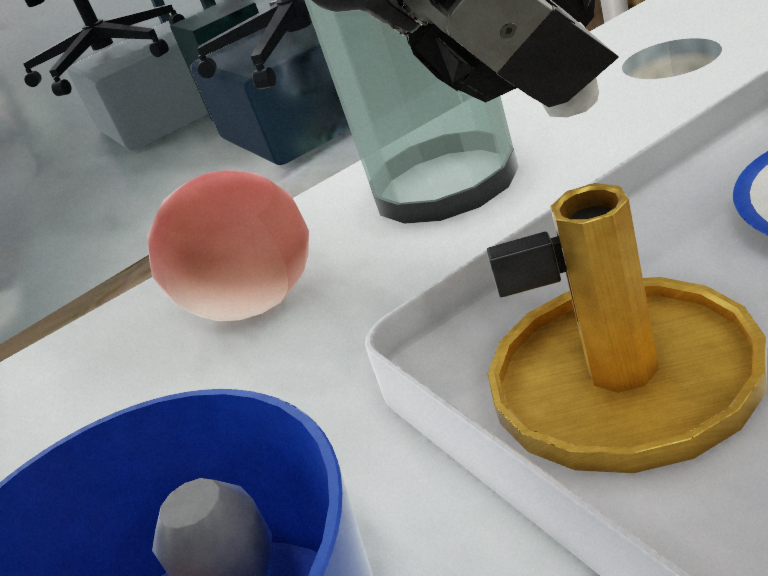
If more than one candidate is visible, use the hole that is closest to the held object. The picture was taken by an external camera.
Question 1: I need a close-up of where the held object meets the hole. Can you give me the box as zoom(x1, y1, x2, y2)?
zoom(480, 60, 700, 280)
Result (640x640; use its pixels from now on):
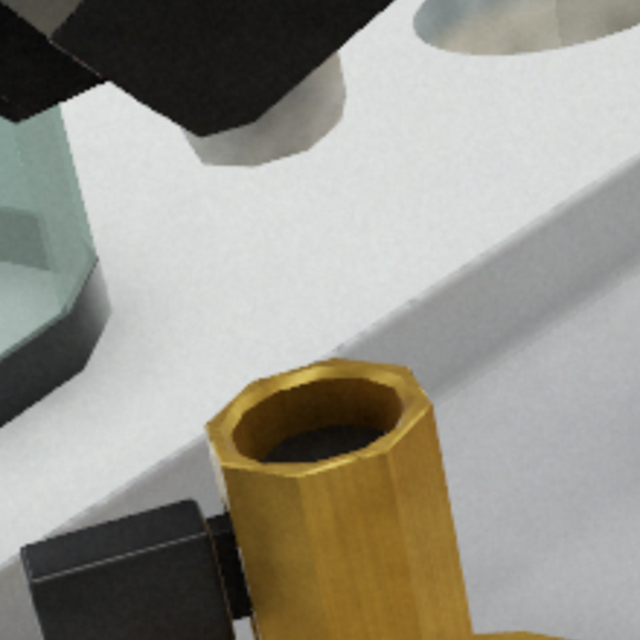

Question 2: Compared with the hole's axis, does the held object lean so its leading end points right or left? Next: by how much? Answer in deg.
0°

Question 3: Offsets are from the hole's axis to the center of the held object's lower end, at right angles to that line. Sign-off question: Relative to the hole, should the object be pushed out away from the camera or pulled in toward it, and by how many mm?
Out away from the camera, 2.1 mm

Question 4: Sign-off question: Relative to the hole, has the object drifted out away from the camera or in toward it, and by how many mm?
In toward the camera, 2.1 mm

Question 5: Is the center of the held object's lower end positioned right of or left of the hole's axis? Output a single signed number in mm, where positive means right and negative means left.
0.7

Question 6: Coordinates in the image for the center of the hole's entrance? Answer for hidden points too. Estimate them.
[315, 413]

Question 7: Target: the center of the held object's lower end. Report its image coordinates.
[265, 134]

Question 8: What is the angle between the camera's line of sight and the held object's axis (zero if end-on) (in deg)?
66

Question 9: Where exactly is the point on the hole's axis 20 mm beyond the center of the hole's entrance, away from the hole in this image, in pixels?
[282, 249]

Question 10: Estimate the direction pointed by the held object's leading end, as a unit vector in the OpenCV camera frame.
[0.30, 0.80, 0.52]

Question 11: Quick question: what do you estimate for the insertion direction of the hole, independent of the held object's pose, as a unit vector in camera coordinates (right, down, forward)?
[0.30, 0.81, 0.51]

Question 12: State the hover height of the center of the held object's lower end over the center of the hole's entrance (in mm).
33.8

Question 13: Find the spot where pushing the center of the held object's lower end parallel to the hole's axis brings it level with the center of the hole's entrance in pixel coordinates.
[324, 421]
